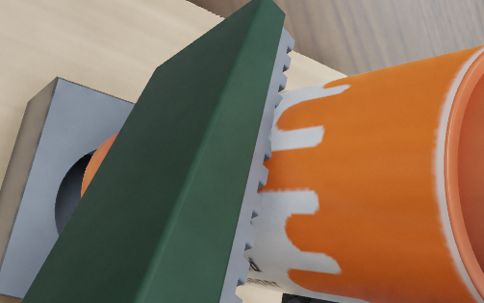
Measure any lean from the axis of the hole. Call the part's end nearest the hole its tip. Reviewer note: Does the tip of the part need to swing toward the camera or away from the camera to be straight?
The tip needs to swing 8° away from the camera.
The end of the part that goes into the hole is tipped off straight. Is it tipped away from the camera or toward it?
toward
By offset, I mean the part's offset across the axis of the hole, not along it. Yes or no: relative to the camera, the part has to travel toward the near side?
No
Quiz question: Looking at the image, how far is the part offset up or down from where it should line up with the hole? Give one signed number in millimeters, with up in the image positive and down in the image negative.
+3 mm
